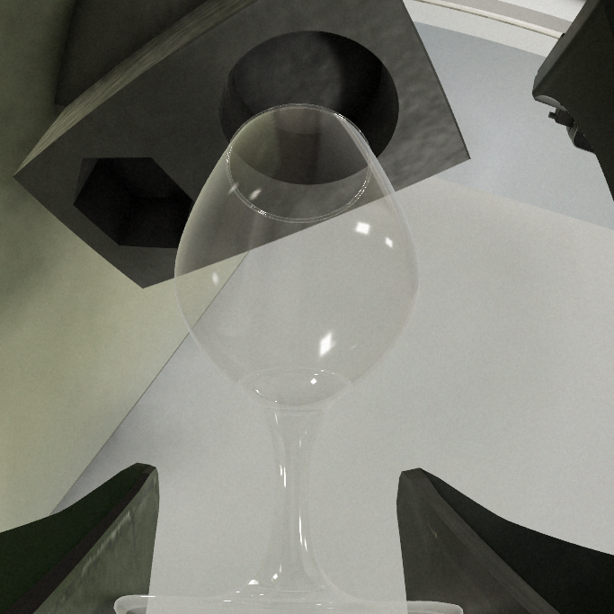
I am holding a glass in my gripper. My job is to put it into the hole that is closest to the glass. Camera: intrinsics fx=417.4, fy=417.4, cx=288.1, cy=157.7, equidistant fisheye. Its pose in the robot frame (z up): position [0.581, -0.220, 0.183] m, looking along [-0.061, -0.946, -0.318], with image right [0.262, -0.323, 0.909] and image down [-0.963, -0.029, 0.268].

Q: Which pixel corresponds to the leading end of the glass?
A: (298, 167)
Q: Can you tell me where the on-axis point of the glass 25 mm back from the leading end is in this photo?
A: (298, 225)
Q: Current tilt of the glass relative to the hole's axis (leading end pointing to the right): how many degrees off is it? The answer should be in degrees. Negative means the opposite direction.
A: 0
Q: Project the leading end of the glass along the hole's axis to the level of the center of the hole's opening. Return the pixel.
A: (299, 150)
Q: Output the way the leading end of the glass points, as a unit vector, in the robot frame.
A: [0.52, -0.76, -0.39]
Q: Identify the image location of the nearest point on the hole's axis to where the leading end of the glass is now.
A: (309, 132)
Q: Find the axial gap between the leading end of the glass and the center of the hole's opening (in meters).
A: 0.0089
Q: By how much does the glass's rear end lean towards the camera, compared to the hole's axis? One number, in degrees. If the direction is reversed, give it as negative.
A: 2
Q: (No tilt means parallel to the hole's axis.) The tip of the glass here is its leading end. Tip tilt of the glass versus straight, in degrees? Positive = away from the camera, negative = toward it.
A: +2°
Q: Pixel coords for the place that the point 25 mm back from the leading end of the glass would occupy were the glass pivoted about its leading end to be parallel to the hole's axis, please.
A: (298, 227)
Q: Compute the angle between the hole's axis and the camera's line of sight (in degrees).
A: 32
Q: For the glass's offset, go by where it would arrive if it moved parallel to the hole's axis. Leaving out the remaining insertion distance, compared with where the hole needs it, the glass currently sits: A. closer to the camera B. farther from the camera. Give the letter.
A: B
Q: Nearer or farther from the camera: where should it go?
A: nearer
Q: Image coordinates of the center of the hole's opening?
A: (309, 116)
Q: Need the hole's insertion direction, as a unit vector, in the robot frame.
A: [0.55, -0.74, -0.39]
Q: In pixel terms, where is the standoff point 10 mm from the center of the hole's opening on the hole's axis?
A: (309, 134)
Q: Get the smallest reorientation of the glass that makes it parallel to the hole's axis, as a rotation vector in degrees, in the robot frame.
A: [1, 0, 2]
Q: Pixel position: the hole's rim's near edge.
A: (308, 30)
